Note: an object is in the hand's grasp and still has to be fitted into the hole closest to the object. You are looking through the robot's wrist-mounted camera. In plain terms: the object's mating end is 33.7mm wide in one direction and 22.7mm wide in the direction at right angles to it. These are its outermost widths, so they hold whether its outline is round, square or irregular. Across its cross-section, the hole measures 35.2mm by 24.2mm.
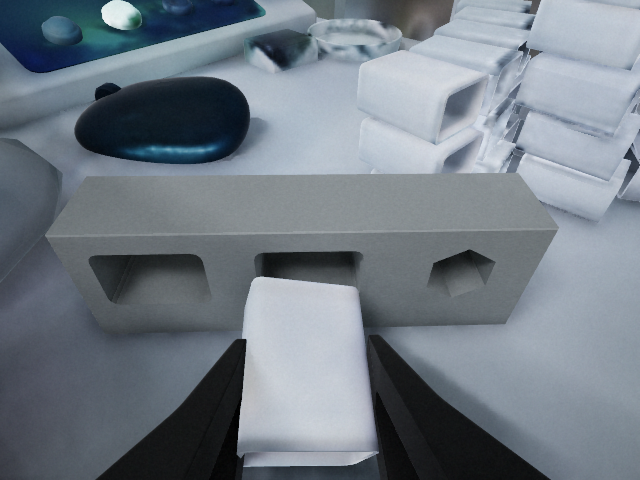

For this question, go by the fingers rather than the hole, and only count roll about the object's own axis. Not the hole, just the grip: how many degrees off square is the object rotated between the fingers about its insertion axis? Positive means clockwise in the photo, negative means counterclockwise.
14°
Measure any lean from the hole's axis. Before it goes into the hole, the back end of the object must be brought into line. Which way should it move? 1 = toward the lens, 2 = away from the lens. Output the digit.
1
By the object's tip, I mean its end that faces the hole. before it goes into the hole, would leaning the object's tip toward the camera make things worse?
yes
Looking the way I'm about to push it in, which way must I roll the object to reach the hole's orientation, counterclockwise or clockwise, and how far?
Counterclockwise, 14°.
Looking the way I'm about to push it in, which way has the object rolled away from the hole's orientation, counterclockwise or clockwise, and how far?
Clockwise, 14°.
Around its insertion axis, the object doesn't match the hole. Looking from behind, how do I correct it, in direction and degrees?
Counter-clockwise by 14°
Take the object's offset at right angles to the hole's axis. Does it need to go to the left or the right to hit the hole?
right
